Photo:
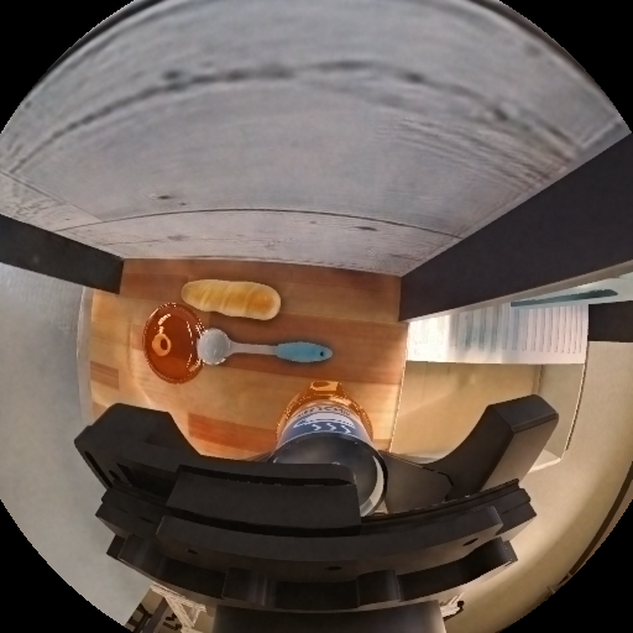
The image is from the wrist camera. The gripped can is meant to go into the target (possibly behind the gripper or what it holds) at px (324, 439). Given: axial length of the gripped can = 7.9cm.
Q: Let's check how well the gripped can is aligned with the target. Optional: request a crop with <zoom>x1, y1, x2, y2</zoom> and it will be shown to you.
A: <zoom>220, 330, 420, 530</zoom>
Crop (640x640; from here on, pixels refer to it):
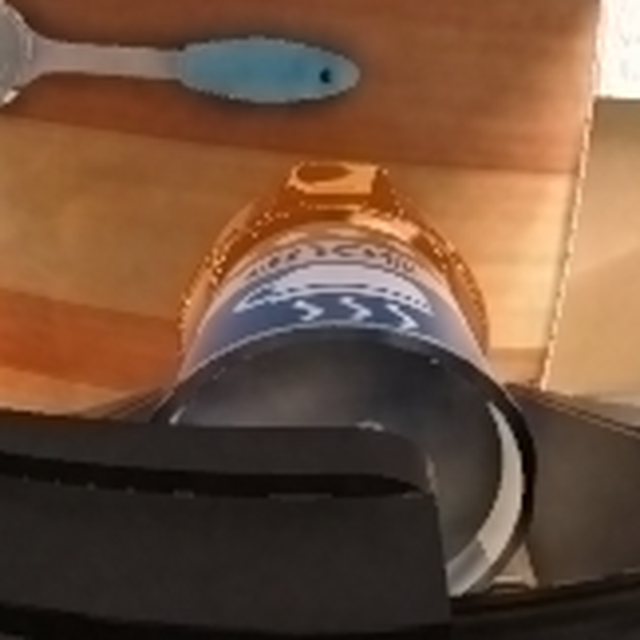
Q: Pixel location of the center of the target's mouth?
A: (332,348)
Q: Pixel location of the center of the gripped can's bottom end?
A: (333,341)
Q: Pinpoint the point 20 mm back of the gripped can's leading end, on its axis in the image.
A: (333,371)
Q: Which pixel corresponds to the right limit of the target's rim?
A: (482,340)
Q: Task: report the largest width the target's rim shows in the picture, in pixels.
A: 298
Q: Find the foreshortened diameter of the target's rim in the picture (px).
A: 257
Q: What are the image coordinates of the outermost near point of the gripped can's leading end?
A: (330,221)
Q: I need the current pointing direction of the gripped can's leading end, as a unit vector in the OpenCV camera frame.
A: [0.02, 0.11, 0.99]
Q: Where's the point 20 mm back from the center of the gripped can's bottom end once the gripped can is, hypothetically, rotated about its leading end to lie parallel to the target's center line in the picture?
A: (334,377)
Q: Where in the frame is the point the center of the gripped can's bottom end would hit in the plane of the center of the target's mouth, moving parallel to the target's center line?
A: (332,328)
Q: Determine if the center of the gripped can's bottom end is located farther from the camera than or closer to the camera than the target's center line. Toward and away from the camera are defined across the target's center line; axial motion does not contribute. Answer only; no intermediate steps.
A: Closer
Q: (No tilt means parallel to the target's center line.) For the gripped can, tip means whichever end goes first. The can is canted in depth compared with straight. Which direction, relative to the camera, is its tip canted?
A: Away from the camera
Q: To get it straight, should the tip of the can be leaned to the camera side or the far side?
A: Lean it 4° to the camera side.
